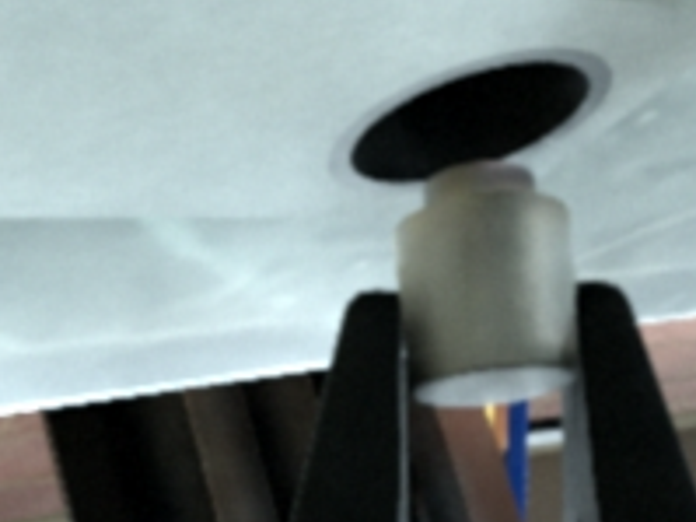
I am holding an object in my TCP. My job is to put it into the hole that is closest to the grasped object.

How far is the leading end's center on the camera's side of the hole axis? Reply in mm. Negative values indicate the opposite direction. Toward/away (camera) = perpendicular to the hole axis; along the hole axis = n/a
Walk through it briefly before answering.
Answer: Leading end at (477, 179), hole at (470, 125)
Gap along the axis ≈ 1.3 mm
Pushed straight in, it lands at (471, 162)
Its miss has a component of 34.8 px away from the camera
Scale that way ≈ 5.44 px/mm
Offset = 34.8 / 5.44 = 6.4 mm
Answer: -6.4
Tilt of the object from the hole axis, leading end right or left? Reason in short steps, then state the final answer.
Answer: Leading end at (477, 179)
10 mm back along its center line: (493, 319)
If it were straight, that would be at (522, 313)
The difference has a component of 29.2 px left
At about 14.97 px/mm, that's 29.2 / 14.97 = 2.0 mm
Its back end leans asin(2.0 / 10) = 12° that way, so its leading end points right
Answer: right
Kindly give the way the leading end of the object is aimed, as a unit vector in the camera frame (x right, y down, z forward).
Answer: [-0.11, -0.96, 0.26]
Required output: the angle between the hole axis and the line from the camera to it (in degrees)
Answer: 68°
